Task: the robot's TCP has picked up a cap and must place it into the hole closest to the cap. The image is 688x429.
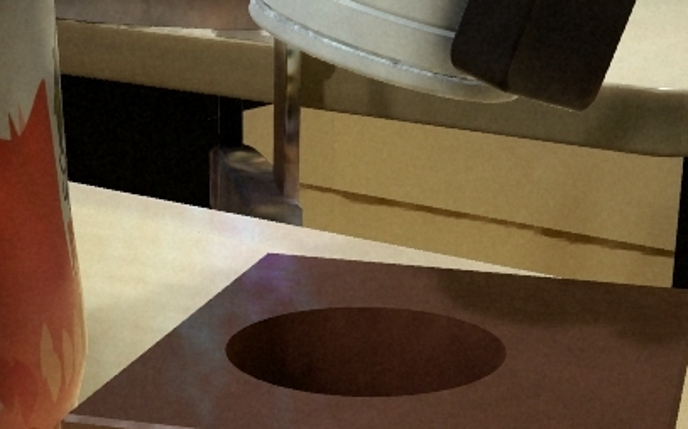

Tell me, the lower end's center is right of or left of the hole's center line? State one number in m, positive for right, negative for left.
0.0018
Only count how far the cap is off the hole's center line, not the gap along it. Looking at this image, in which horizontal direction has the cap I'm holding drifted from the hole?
To the right.
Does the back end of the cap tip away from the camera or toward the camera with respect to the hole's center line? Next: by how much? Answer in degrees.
Toward, 4°
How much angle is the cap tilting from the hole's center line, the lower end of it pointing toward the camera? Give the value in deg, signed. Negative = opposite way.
-4
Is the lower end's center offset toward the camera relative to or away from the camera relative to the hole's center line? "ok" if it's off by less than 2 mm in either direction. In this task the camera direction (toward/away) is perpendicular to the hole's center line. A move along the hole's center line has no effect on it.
Away
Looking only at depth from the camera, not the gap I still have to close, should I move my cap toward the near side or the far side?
Toward the near side.
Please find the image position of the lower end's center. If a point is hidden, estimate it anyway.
x=385, y=53
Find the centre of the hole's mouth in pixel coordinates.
x=366, y=347
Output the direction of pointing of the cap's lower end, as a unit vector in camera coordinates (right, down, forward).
[-0.29, 0.87, 0.40]
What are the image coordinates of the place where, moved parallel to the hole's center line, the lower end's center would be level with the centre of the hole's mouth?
x=381, y=332
